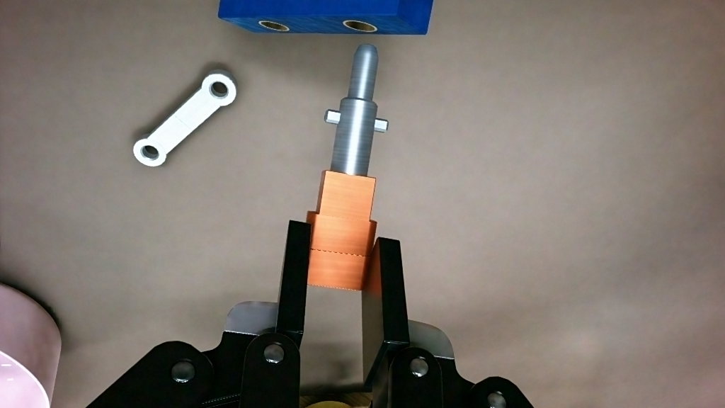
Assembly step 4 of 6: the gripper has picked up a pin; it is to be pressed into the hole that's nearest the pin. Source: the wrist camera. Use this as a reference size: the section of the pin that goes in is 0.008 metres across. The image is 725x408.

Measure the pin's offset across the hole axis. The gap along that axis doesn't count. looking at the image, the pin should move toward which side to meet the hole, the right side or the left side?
the left side
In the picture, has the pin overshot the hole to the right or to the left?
It has overshot to the right.
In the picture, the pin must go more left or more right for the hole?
More left
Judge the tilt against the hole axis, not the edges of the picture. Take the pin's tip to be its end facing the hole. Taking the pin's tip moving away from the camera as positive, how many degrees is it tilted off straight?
4.4°
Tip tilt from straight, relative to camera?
4.4° away from the camera.
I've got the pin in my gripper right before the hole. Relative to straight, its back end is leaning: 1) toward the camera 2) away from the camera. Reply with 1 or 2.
1
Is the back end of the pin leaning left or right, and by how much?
Right, 1.7°
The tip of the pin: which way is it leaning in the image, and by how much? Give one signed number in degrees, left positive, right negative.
1.7°
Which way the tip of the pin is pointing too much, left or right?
It points too much to the left.
